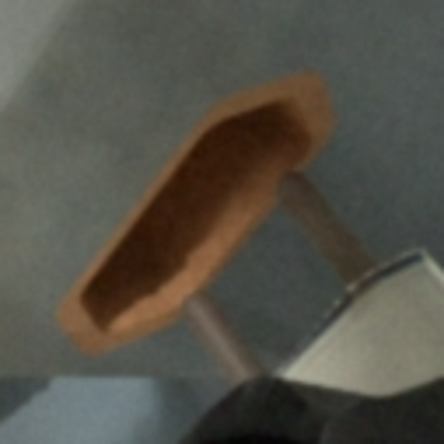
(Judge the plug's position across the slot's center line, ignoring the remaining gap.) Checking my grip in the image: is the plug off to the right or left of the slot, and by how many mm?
Right, 2.8 mm
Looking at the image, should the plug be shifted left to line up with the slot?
Yes
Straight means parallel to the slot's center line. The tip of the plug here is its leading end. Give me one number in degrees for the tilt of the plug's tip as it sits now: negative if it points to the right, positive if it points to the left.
+2°
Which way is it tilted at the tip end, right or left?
left
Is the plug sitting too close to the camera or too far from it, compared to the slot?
Too far
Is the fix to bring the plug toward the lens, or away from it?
Toward the lens, 5.3 mm.
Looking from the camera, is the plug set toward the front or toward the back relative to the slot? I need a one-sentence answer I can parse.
It is set toward the back.
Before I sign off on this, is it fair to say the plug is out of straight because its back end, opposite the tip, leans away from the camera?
Yes
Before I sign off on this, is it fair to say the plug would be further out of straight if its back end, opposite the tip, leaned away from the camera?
Yes
